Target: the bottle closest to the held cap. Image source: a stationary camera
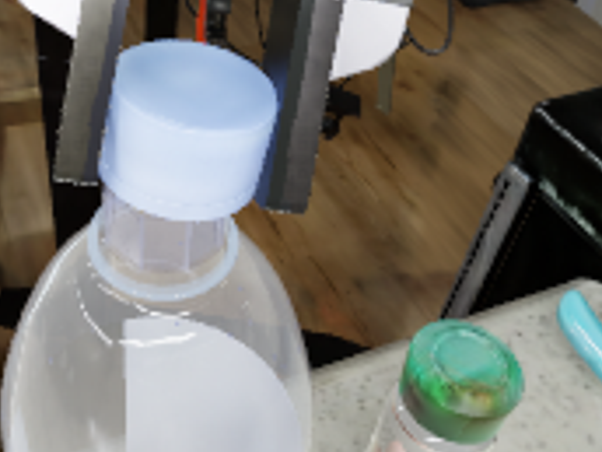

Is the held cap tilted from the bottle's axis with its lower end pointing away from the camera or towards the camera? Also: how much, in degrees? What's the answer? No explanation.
towards, 5°
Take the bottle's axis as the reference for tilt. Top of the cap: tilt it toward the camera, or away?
Toward
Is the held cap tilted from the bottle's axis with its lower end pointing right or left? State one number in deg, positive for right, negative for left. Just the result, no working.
-8
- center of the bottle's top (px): (165, 175)
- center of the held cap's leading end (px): (176, 166)
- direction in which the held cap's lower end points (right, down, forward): [-0.17, 0.79, 0.58]
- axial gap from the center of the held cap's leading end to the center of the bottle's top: 3.6 mm
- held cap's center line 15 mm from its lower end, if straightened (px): (180, 101)
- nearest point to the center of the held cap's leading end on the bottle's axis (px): (165, 161)
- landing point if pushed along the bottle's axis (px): (176, 180)
